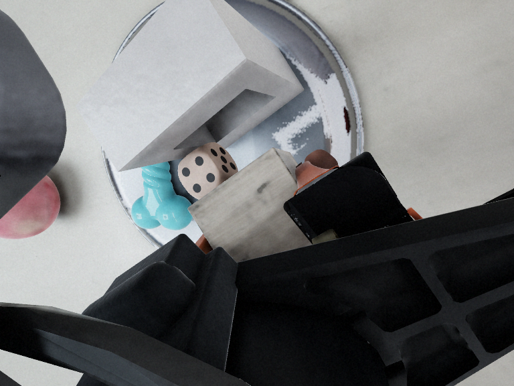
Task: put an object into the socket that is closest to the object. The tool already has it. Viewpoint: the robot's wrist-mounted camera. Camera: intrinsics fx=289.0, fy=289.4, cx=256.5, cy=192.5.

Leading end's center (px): (244, 176)
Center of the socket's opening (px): (228, 121)
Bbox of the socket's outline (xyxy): [171, 88, 276, 150]
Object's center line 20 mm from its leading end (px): (265, 209)
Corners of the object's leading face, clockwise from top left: (186, 208), (273, 146), (289, 151), (224, 196)
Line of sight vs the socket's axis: 76°
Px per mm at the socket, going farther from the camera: 0.4
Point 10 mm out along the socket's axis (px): (237, 136)
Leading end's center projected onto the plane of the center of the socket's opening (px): (209, 122)
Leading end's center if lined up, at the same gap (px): (258, 169)
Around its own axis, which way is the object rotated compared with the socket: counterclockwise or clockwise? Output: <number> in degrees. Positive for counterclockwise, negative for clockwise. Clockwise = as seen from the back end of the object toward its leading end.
-9
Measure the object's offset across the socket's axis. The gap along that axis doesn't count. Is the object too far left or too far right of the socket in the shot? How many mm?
Left, 8.9 mm
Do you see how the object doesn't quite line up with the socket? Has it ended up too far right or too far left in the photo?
It's ended up too far left.
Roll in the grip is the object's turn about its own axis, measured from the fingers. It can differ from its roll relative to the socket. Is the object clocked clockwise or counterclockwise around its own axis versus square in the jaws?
Clockwise
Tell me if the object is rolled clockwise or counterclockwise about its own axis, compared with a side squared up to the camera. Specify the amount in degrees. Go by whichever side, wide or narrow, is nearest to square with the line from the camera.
16° counterclockwise
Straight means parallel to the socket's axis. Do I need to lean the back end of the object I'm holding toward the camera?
No.
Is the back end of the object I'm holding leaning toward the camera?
Yes.
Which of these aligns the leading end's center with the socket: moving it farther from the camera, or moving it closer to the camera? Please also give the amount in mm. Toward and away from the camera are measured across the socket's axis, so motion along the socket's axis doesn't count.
Can't tell exactly from this view: probably between 14.0 mm farther and 24.0 mm farther. I'd look again from closer, or from another side.
